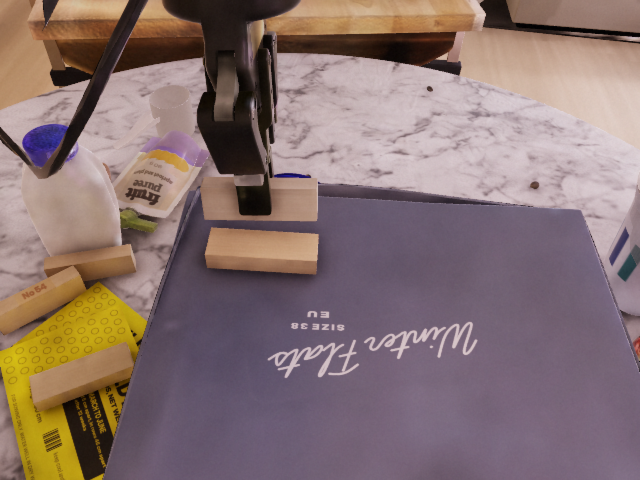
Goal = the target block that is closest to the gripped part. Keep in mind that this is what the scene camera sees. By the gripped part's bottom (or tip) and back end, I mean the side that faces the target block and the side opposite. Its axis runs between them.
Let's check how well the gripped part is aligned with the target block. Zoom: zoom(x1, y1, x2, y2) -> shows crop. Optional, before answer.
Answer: zoom(170, 160, 390, 380)
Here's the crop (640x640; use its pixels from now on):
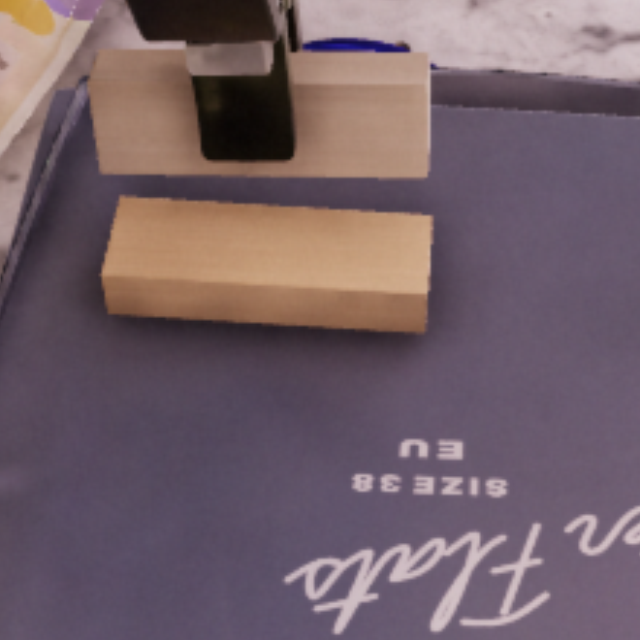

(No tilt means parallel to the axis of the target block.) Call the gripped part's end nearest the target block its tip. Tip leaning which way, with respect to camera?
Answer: Toward the camera.

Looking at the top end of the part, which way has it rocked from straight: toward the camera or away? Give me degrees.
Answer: Away from the camera, 12°

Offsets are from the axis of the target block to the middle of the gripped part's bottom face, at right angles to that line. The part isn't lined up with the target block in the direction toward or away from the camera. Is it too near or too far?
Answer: Too far

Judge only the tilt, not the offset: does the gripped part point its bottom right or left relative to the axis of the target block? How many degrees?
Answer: right, 1°
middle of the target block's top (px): (270, 243)
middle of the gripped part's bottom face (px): (267, 159)
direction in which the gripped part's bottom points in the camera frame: [0.00, 0.80, 0.60]
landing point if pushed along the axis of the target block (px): (269, 205)
